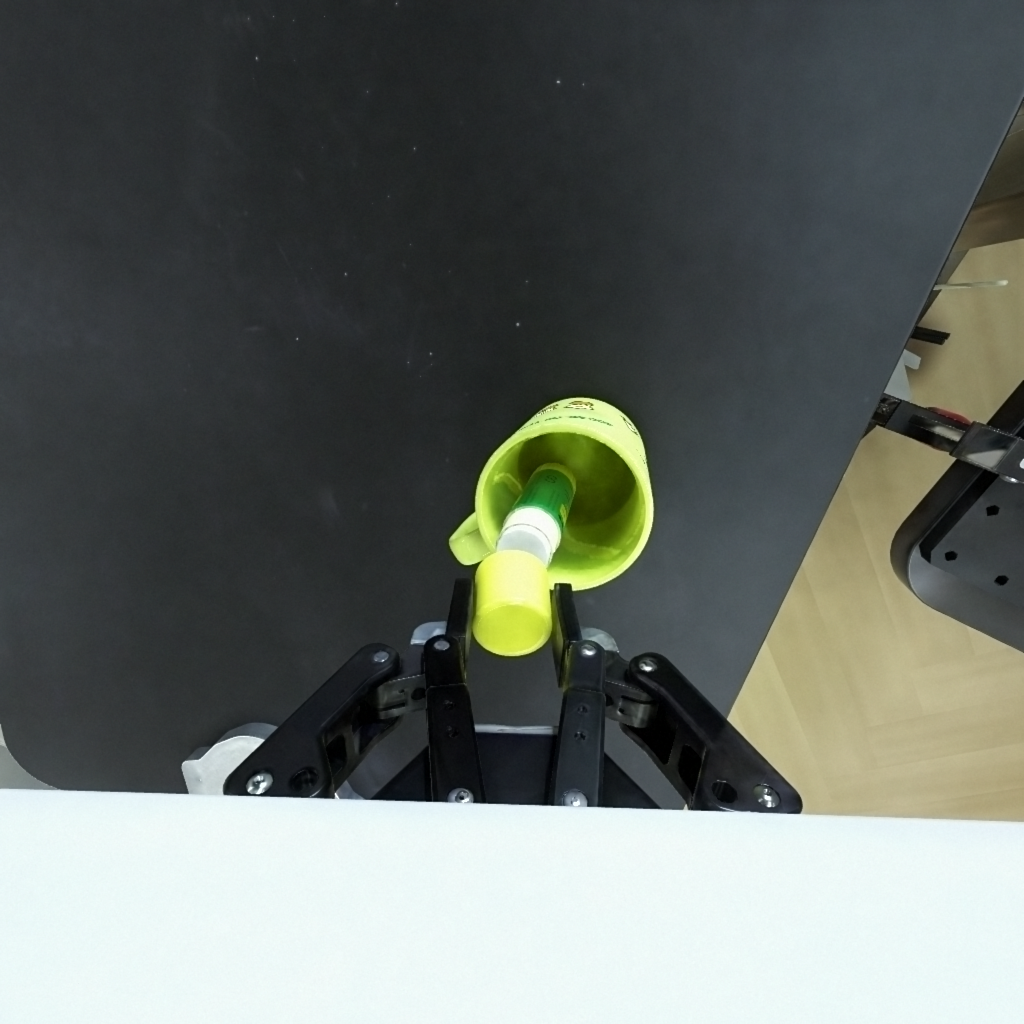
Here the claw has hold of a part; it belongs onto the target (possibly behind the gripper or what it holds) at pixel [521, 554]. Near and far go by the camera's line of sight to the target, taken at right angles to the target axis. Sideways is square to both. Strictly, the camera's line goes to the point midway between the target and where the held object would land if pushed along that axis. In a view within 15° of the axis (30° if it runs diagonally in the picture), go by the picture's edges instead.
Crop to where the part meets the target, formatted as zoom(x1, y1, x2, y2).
zoom(400, 460, 590, 650)
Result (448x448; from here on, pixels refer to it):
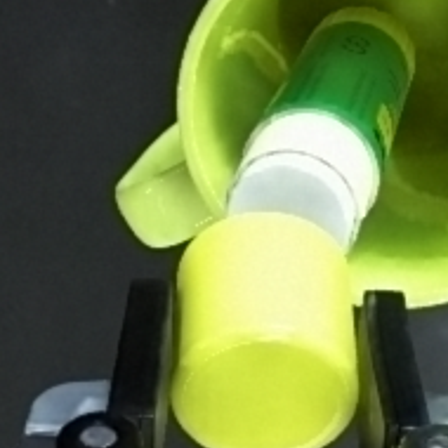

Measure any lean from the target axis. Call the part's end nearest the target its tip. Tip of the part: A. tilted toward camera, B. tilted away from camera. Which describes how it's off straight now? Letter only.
A

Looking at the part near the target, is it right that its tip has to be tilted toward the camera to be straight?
No

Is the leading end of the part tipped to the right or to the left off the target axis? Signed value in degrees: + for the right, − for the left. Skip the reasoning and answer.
-15.9

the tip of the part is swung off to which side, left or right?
left

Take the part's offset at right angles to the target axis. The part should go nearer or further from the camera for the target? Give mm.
Nearer, 1.8 mm.

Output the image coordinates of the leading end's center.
(263, 279)

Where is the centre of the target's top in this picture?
(286, 223)

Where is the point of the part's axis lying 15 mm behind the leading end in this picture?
(263, 338)

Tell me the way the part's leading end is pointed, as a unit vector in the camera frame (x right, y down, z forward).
[-0.01, -0.55, 0.84]

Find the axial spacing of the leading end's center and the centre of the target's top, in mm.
20.1

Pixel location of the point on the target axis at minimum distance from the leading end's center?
(265, 270)

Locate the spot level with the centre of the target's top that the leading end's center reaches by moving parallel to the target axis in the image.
(285, 232)
